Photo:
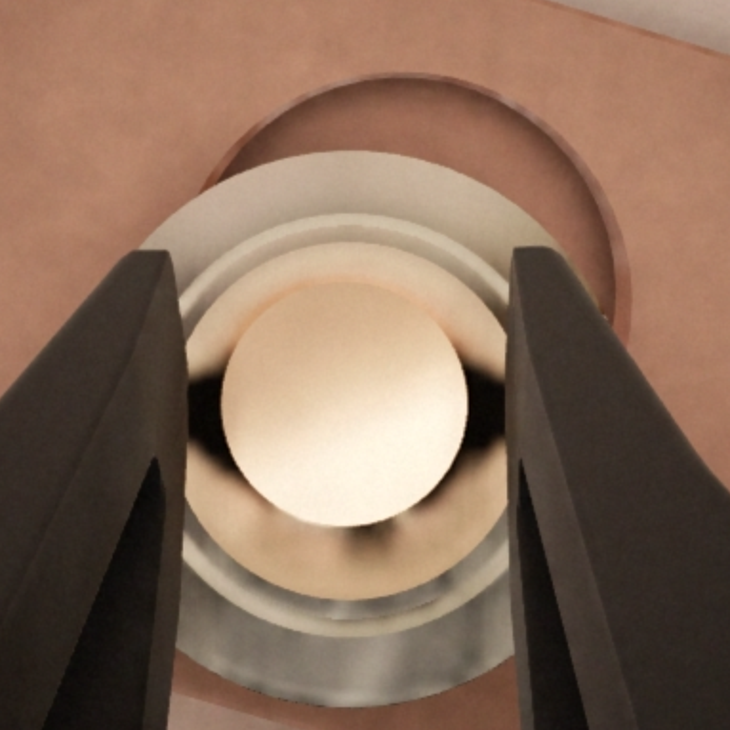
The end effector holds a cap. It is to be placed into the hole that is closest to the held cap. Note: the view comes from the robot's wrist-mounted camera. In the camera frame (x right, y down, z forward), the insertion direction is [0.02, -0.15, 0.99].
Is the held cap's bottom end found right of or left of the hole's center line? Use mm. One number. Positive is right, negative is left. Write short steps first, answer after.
Leading end at [349, 426], hole at [400, 306]
Gap along the axis ≈ 33.0 mm
Pushed straight in, it lands at [358, 373]
Its miss has a component of 42.3 px left
Scale that way ≈ 9.8 px/mm
Offset = 42.3 / 9.8 = 4.3 mm
=> -4.3
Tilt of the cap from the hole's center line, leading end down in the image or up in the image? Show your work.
Leading end at [349, 426]
20 mm back along its center line: [344, 402]
If it were straight, that would be at [342, 473]
The difference has a component of 69.4 px up in the image
At about 14.02 px/mm, that's 69.4 / 14.02 = 5.0 mm
Its tail end leans asin(5.0 / 20) = 14° that way, so its leading end points down in the image
=> down
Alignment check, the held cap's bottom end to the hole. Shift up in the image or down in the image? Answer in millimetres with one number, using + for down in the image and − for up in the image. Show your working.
Leading end at [349, 426], hole at [400, 306]
Gap along the axis ≈ 33.0 mm
Pushed straight in, it lands at [358, 373]
Its miss has a component of 67.5 px down in the image
Scale that way ≈ 9.75 px/mm
Offset = 67.5 / 9.75 = 6.9 mm
=> -6.9
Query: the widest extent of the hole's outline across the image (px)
462 px
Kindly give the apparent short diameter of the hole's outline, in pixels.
457 px
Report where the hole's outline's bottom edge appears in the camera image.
[399, 531]
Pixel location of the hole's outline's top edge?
[401, 71]
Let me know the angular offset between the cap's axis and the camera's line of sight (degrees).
5°
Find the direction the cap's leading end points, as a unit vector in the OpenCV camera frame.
[0.02, 0.10, 0.99]
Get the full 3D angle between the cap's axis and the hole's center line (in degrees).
14°
